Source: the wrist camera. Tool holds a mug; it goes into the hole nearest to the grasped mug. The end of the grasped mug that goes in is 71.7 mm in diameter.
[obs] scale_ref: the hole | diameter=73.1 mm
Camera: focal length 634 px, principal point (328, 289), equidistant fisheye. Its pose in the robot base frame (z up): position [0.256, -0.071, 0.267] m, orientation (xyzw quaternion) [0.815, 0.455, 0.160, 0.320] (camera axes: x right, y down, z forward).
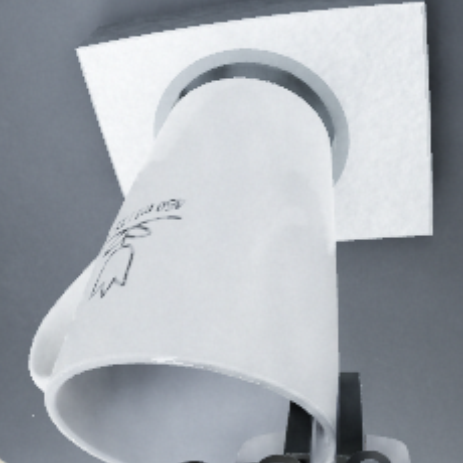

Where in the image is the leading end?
(246, 147)
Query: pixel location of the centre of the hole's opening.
(249, 141)
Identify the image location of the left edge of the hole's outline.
(167, 120)
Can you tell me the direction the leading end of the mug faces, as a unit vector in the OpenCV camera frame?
[0.04, -0.78, 0.62]
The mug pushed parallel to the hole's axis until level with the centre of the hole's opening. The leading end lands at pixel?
(250, 133)
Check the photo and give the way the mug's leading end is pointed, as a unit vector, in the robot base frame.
[-0.13, 0.10, -0.99]
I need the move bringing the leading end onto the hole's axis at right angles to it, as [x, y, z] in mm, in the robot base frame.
[3.1, -2.6, 0.0]
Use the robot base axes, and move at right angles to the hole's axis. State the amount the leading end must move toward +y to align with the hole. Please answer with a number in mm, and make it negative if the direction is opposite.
-2.6
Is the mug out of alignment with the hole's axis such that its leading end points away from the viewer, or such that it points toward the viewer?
Toward
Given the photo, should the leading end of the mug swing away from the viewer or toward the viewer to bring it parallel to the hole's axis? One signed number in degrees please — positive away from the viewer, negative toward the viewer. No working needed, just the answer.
9
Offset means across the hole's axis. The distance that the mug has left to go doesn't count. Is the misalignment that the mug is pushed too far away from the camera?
No
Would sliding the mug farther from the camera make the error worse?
No
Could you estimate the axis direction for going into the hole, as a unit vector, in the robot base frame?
[0.00, 0.00, -1.00]
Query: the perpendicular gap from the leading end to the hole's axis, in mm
4.0 mm
